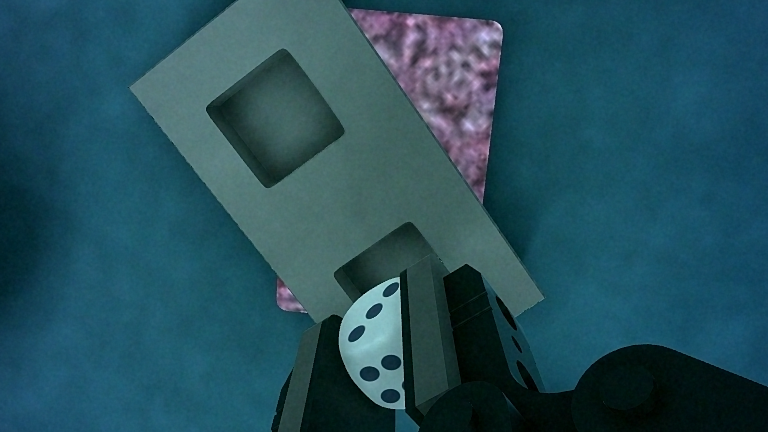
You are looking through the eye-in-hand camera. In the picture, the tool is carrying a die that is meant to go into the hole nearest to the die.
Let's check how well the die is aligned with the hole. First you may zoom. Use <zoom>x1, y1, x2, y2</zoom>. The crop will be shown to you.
<zoom>270, 120, 560, 410</zoom>
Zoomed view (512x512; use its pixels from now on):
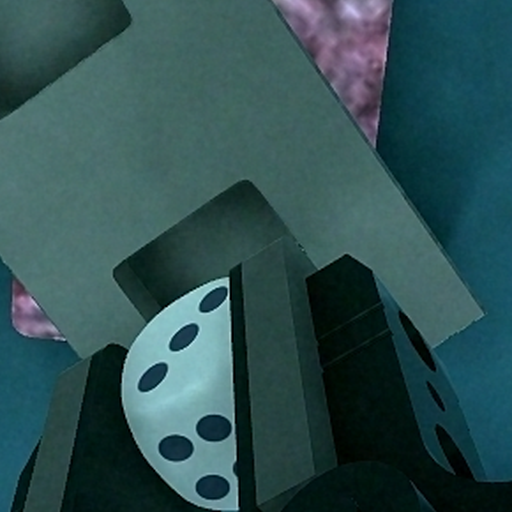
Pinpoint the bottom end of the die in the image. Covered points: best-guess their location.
(227, 341)
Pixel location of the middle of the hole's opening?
(227, 290)
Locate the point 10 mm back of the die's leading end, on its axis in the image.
(231, 397)
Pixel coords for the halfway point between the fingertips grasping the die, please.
(224, 400)
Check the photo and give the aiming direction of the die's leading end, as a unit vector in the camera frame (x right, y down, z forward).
[-0.01, -0.44, 0.90]
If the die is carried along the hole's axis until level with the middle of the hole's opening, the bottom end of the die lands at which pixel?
(225, 288)
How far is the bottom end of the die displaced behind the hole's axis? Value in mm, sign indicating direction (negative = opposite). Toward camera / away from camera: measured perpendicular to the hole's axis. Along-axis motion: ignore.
-0.3
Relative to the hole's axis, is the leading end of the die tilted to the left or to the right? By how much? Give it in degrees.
1° left
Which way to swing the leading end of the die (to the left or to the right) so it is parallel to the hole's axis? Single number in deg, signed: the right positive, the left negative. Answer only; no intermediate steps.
+1
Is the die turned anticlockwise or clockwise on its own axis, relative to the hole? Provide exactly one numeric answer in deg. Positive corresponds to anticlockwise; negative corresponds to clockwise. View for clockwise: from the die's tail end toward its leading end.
0
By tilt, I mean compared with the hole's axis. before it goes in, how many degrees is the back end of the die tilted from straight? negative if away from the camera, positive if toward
-14°
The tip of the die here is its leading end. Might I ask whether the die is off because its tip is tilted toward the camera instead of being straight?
Yes
